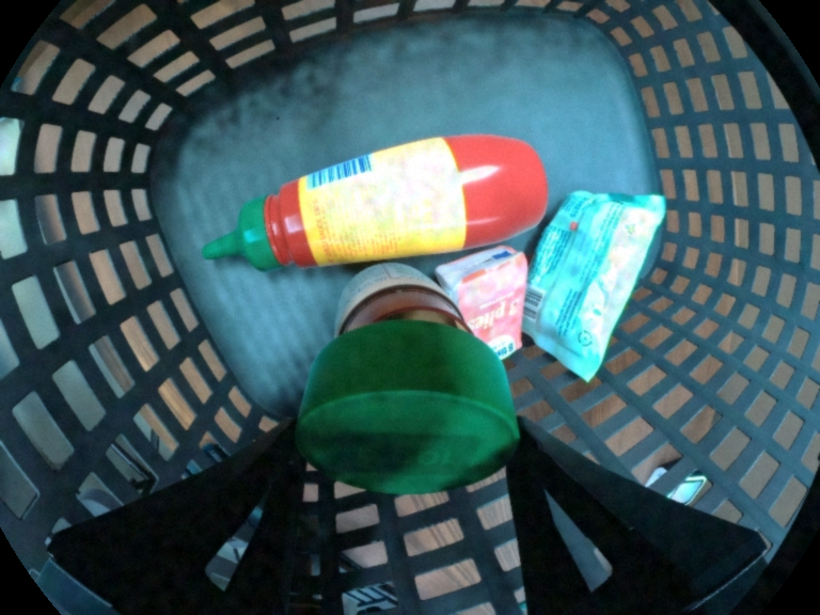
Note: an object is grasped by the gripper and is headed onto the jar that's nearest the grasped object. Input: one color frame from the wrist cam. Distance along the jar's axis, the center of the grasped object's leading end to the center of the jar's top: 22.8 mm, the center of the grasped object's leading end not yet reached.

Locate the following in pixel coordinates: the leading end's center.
(407, 395)
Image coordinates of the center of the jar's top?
(414, 374)
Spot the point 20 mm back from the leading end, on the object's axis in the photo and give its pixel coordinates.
(407, 447)
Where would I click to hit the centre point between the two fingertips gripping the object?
(406, 435)
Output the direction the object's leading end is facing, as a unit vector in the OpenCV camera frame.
[0.01, -0.60, 0.80]
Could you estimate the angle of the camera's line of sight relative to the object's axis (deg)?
53°
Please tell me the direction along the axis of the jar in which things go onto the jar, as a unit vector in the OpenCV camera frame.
[-0.20, -0.31, 0.93]
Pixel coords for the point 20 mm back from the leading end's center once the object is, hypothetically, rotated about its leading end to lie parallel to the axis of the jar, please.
(420, 432)
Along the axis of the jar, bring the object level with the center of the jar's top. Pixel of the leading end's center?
(397, 364)
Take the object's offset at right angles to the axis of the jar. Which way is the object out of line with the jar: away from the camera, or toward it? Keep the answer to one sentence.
It is out of line toward the camera.
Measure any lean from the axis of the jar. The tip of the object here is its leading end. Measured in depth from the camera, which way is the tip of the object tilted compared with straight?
Toward the camera
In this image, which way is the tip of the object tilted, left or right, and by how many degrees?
Right, 16 degrees
